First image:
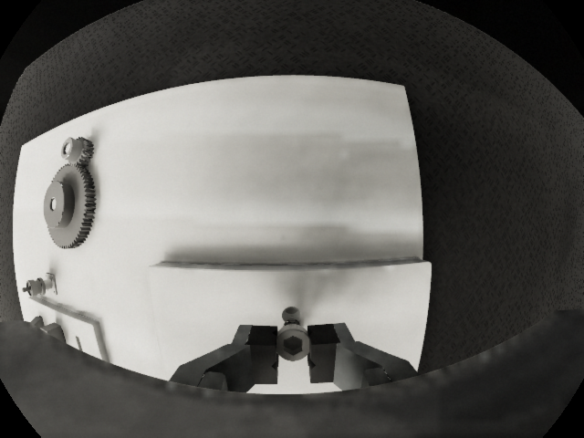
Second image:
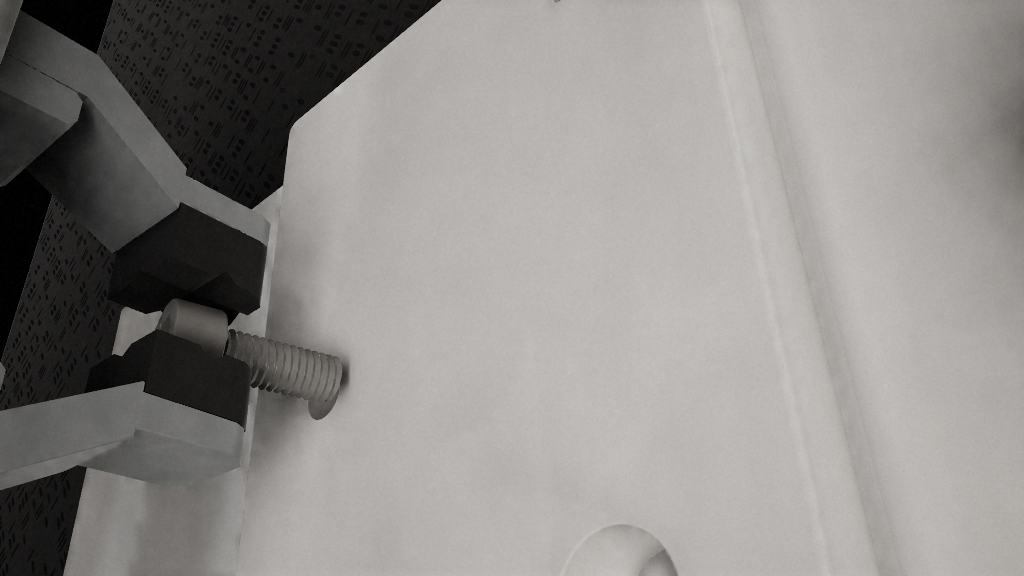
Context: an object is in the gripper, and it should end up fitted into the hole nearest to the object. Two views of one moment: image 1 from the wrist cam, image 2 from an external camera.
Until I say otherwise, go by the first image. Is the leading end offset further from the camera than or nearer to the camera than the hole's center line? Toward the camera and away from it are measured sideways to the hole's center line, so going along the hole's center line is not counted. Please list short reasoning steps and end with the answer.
The first image: leading end at (292, 326), hole at (291, 315)
The second image: leading end at (330, 380), hole at (323, 393)
Let g be the gap along the axis, d the offset away from the first image's camera, and s the offset to the right in the first image
s ≈ 0.0 mm
In the first image it looks 5.5 mm out along the axis: 0.37 g + 0.93 d = 5.5
In the second image it looks -0.4 mm out along the axis: 0.86 g - 0.45 d + 0.25 s = -0.4
Solving: g = 2.2 mm, d = 5.0 mm
So: Further

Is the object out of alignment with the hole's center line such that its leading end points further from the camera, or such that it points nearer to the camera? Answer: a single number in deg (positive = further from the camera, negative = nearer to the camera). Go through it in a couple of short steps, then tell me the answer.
If it were straight, the object would be seen about 25° from end-on
It's seen about 14° from end-on
Its back end leans 25 - 14 = 11° nearer to the camera, so its leading end points further from the camera
So: +11
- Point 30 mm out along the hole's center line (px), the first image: (292, 345)
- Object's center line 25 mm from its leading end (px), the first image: (292, 342)
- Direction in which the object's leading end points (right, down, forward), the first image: [-0.01, 0.22, 0.98]
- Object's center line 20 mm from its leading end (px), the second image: (214, 351)
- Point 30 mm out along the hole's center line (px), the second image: (159, 339)
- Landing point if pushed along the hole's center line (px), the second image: (341, 384)
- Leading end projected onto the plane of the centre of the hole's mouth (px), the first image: (291, 325)

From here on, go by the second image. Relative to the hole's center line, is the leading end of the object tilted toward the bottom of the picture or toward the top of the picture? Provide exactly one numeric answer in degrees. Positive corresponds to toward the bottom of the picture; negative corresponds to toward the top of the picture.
-5

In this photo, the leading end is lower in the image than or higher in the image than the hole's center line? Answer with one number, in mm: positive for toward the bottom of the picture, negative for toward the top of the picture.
-2.5

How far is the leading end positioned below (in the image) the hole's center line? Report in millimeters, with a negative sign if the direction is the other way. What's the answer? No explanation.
-2.5
